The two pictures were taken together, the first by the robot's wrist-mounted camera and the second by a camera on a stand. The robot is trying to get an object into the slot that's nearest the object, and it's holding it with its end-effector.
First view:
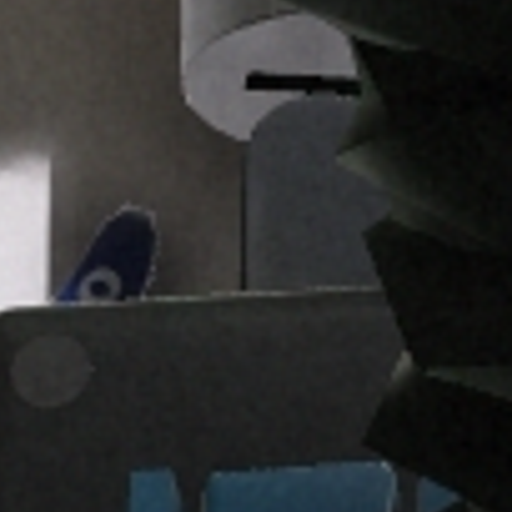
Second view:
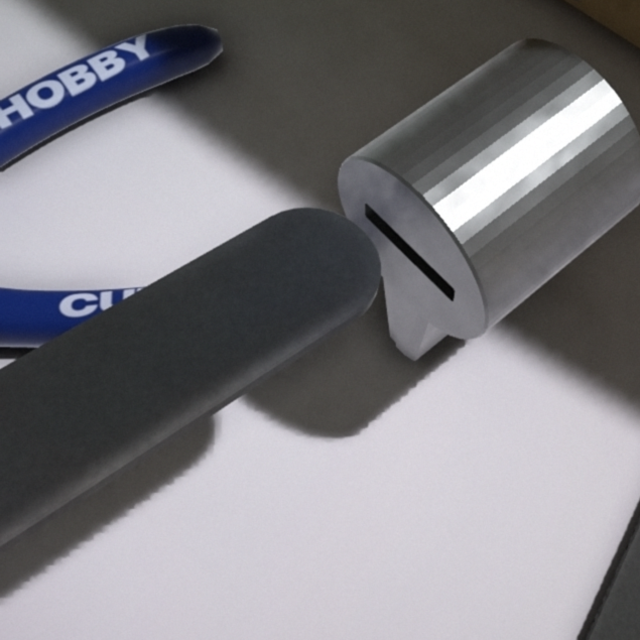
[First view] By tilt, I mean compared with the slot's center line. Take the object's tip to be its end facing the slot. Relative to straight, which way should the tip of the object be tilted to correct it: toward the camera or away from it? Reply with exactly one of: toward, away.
toward
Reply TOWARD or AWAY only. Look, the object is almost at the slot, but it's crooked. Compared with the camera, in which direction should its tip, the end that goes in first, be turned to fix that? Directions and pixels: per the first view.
TOWARD
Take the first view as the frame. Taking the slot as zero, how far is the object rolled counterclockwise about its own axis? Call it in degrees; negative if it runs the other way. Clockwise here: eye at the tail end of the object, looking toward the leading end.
-3
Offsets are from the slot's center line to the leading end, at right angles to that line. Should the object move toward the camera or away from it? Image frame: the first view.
away
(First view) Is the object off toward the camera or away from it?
toward
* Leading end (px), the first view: (332, 100)
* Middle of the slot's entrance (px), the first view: (336, 85)
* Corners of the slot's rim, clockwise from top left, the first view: (248, 71), (428, 81), (421, 99), (242, 89)
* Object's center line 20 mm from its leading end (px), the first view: (336, 240)
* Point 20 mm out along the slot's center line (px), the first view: (340, 228)
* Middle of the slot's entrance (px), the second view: (408, 252)
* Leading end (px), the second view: (364, 236)
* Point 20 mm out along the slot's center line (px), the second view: (319, 319)
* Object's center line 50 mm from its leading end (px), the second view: (89, 403)
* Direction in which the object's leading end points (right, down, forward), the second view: [0.70, -0.48, 0.53]
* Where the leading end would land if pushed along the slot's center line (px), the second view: (401, 209)
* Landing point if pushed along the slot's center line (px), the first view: (330, 43)
